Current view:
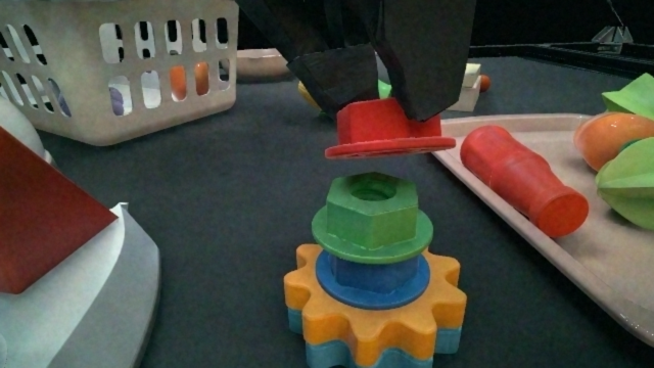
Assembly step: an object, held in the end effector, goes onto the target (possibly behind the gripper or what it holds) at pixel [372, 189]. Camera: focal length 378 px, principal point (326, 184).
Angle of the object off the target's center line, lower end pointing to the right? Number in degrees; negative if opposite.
6
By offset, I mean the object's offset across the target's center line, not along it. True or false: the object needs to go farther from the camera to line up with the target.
False
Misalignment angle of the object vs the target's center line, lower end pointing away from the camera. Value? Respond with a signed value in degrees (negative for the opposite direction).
-23
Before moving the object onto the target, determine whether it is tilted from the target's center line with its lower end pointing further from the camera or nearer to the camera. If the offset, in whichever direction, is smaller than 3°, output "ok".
nearer
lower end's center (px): (389, 153)
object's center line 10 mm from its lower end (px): (386, 116)
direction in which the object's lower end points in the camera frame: [0.07, 1.00, 0.02]
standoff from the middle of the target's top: 10 mm
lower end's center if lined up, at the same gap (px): (373, 156)
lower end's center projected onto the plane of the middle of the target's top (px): (387, 186)
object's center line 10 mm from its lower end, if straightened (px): (391, 117)
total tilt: 24°
